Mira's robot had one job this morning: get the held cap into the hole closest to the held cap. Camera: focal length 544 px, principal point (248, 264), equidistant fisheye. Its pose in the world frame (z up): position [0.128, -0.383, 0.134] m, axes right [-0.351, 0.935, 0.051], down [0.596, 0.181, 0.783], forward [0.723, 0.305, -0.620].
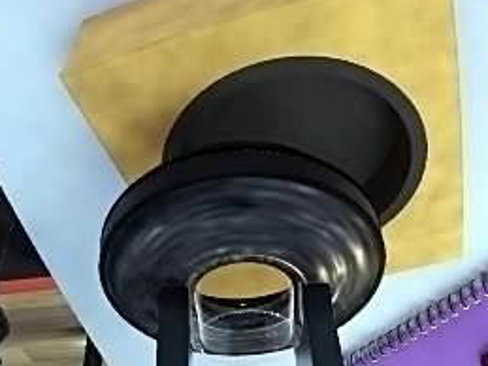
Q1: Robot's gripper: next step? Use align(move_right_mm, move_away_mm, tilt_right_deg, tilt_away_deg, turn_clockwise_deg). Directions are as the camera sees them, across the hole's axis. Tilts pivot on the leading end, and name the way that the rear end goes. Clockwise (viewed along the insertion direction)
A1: align(19.3, 6.8, 0, 2, 0)
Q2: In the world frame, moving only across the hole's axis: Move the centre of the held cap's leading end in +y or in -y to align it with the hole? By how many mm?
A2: +y, 20 mm
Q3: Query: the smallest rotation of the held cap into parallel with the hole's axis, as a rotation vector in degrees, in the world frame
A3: [0, 2, 0]
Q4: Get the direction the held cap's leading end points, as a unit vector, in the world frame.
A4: [0.03, 0.01, -1.00]
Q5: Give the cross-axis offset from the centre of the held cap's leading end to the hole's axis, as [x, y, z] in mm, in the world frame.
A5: [-2.6, 20.3, 0.0]
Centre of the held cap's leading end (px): (240, 239)
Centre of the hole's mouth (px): (297, 173)
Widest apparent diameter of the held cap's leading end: 243 px
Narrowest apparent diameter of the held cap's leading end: 169 px
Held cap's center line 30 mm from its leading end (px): (246, 328)
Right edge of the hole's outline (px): (411, 162)
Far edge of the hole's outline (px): (301, 248)
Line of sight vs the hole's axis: 43°
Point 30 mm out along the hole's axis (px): (308, 241)
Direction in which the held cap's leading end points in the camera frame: [-0.05, -0.76, 0.64]
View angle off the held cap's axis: 47°
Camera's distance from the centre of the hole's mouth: 18.2 cm
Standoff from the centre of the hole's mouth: 32 mm
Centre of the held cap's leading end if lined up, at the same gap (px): (309, 247)
